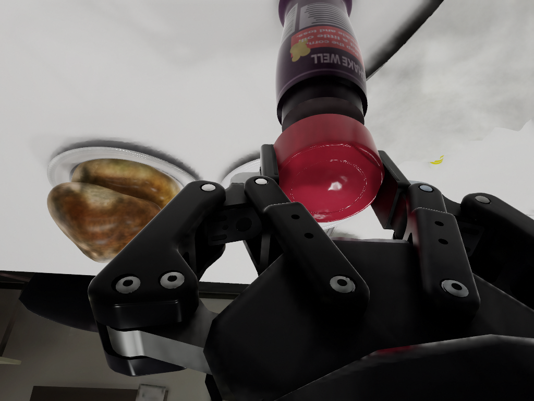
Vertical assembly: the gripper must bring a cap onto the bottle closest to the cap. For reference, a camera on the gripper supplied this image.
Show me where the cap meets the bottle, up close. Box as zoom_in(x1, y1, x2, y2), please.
zoom_in(210, 40, 390, 220)
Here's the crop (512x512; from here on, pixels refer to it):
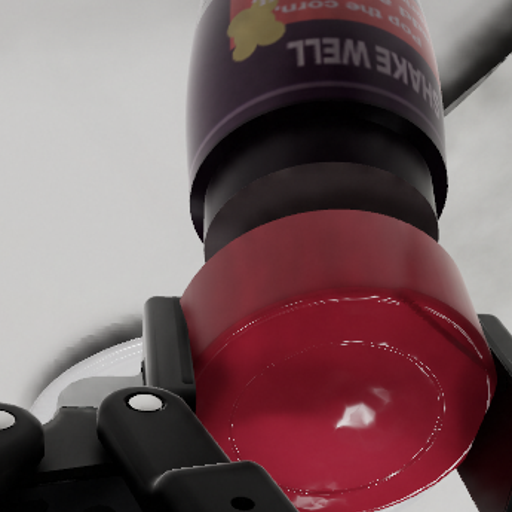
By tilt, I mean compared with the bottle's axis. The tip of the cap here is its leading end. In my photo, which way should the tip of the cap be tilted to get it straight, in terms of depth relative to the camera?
Toward the camera
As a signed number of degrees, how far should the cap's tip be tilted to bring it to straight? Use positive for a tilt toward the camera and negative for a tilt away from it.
+12°
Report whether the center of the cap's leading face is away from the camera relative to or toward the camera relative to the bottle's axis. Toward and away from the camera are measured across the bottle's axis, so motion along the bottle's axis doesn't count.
toward
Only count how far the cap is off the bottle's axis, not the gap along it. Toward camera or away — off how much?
2.9 mm toward the camera.
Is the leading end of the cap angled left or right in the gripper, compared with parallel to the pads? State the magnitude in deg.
left, 1°
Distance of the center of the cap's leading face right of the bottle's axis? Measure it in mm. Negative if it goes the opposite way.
-1.2
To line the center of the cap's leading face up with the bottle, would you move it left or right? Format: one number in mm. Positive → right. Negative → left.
1.2
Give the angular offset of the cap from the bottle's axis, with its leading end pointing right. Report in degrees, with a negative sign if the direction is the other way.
-5
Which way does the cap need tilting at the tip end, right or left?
Right
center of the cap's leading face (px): [318, 335]
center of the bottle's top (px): [319, 250]
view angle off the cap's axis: 41°
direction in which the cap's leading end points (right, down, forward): [-0.02, -0.73, 0.68]
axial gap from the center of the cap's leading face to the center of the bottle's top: 21.2 mm
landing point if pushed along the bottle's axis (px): [312, 240]
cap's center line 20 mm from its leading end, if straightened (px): [324, 437]
